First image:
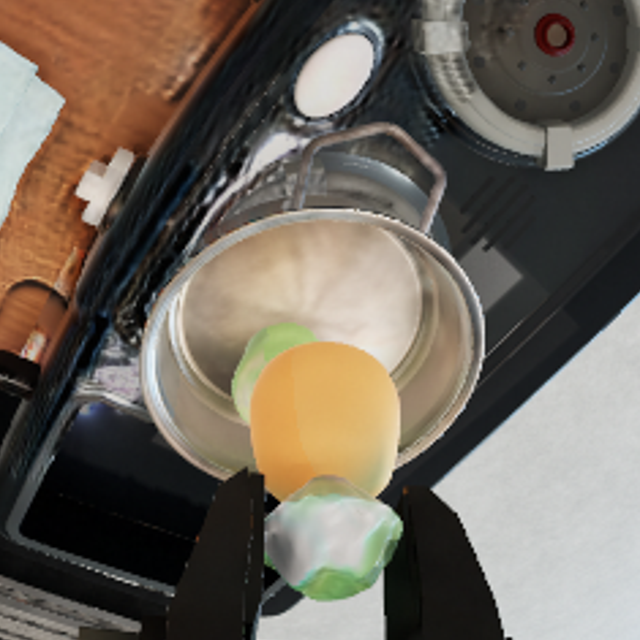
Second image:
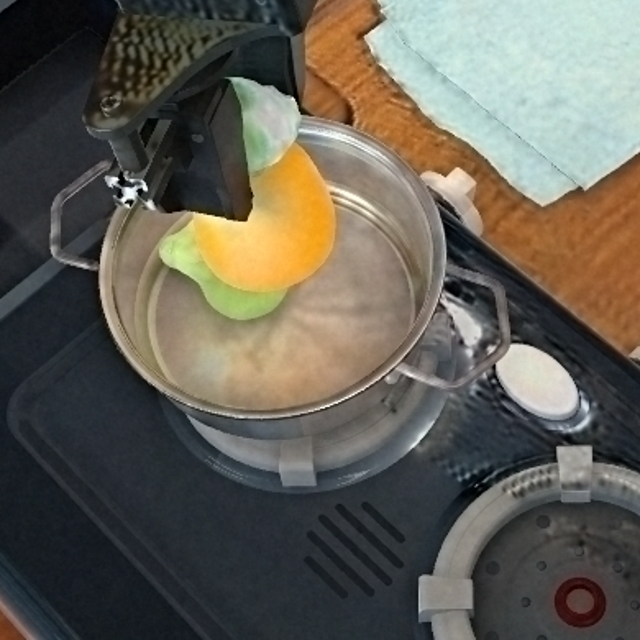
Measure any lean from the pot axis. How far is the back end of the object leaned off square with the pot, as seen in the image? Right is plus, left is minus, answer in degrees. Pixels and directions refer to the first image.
-8°
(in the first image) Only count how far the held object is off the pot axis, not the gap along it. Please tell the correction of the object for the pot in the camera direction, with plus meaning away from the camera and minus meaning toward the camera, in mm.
+1.0 mm
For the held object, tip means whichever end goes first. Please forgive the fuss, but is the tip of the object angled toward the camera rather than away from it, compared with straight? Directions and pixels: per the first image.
Yes
